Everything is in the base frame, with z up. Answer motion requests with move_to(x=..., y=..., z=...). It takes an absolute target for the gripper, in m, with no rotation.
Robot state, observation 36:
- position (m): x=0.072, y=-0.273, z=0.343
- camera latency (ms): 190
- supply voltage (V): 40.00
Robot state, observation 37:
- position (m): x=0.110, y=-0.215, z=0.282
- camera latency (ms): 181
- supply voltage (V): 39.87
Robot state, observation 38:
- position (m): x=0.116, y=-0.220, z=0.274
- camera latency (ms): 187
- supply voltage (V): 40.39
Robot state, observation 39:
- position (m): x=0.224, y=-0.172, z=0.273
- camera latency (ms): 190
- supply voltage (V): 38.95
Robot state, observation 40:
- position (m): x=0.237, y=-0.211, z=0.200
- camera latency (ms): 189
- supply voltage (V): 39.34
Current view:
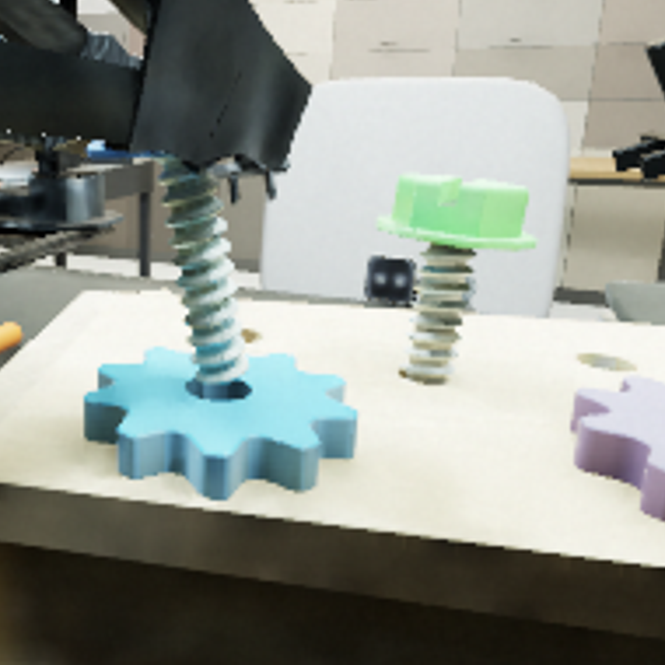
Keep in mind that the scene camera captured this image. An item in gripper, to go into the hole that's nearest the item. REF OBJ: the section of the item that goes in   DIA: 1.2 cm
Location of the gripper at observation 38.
x=0.116, y=-0.220, z=0.274
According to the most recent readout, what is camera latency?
189 ms
